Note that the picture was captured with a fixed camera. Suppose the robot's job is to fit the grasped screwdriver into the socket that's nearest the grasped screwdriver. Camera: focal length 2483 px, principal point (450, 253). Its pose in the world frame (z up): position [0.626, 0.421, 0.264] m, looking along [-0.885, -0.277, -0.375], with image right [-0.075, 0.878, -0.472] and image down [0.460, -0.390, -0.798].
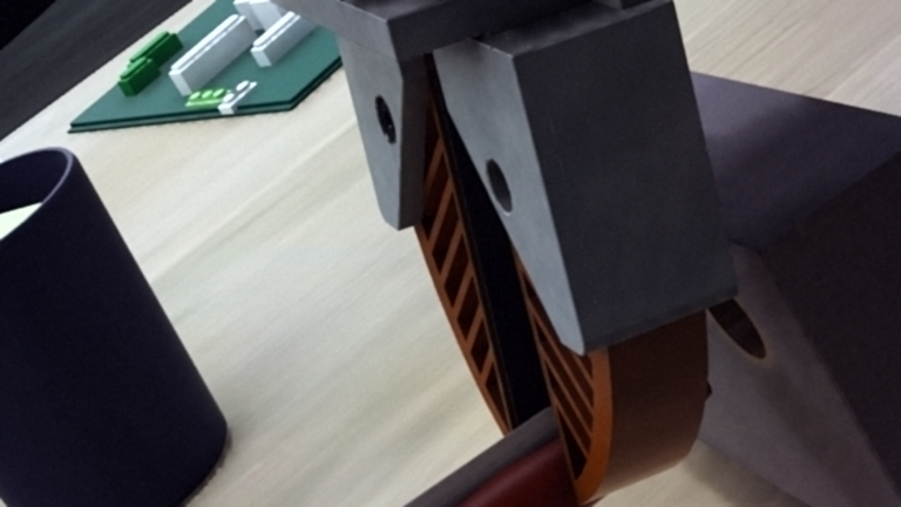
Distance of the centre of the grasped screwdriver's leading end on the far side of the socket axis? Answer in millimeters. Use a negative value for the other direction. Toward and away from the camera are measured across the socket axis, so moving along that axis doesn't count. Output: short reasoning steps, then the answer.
Leading end at (699, 370), socket at (729, 316)
Gap along the axis ≈ 11.9 mm
Pushed straight in, it lands at (750, 334)
Its miss has a component of 6.1 px closer to the camera
Scale that way ≈ 1.25 px/mm
Offset = 6.1 / 1.25 = 4.9 mm
=> -4.9
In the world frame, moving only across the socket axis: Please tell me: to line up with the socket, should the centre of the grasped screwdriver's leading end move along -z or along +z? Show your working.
Move down in the image ≈ -5.1 mm, along [0.41, 0.21, -0.89]
Move farther from the camera ≈ 4.9 mm, along [-0.79, -0.41, -0.46]
z: -5.1 × -0.89 + 4.9 × -0.46 = 2.3 mm
=> +z
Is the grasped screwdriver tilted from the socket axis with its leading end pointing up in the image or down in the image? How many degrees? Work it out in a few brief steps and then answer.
Leading end at (699, 370)
30 mm back along its center line: (568, 459)
If it were straight, that would be at (570, 461)
The difference has a component of 2.4 px up in the image
At about 5.42 px/mm, that's 2.4 / 5.42 = 0.4 mm
Its tail end leans asin(0.4 / 30) = 1° that way, so its leading end points down in the image
=> 1° down
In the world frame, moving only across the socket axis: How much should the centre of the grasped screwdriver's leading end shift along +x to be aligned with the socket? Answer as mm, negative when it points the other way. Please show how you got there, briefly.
Move down in the image ≈ -5.1 mm, along [0.41, 0.21, -0.89]
Move farther from the camera ≈ 4.9 mm, along [-0.79, -0.41, -0.46]
x: -5.1 × 0.41 + 4.9 × -0.79 = -6.0 mm
=> -6.0
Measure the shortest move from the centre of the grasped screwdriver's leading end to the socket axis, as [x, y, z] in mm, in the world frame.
[-6.0, -3.1, 2.2]
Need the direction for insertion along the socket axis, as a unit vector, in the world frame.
[-0.46, 0.89, 0.00]
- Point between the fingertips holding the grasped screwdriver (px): (621, 444)
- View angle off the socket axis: 76°
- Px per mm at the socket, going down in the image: 5.3
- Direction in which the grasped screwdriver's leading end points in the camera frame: [0.82, -0.55, 0.14]
